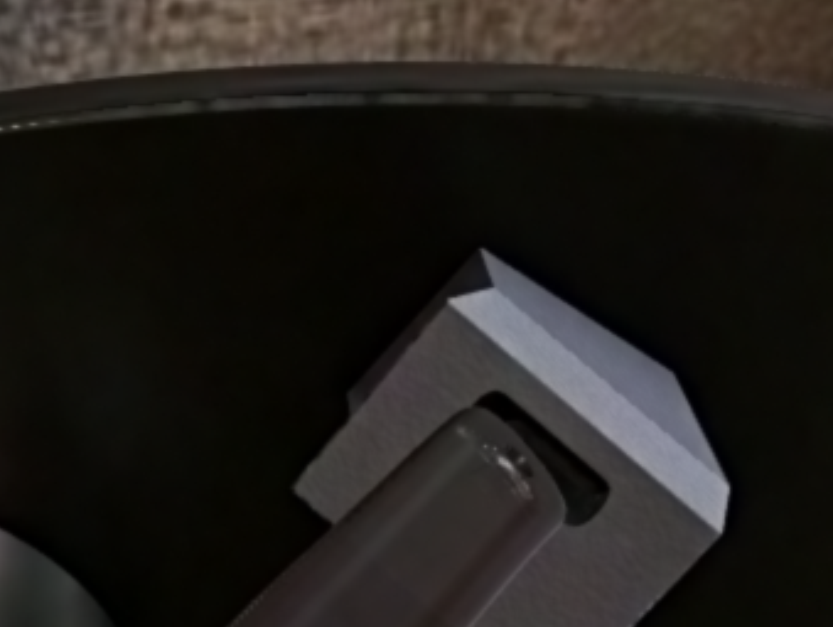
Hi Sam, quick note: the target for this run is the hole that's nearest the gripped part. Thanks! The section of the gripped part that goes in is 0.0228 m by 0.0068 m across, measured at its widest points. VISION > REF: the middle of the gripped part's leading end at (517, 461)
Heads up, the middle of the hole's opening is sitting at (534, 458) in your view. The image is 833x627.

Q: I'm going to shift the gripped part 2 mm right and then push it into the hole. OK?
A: No. Tilt the gripped part's rear end 4 deg right and 5 deg up in the image, pivoting on its leading end. Twist it 9 deg counterclockwise, as seen from its rear end. Then make that move, and push it straight in.
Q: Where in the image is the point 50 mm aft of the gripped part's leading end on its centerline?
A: (439, 539)
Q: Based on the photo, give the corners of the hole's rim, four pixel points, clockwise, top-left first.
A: (491, 382), (618, 490), (577, 535), (452, 428)
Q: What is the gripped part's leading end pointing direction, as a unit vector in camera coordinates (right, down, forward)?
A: [0.38, -0.28, 0.88]
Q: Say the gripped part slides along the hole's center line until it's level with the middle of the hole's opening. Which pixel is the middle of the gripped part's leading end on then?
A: (519, 458)
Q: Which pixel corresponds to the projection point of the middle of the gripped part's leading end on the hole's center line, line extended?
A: (532, 461)
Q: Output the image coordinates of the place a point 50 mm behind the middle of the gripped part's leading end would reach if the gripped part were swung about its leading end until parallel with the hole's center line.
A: (465, 510)
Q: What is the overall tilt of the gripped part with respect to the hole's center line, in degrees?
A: 6 deg
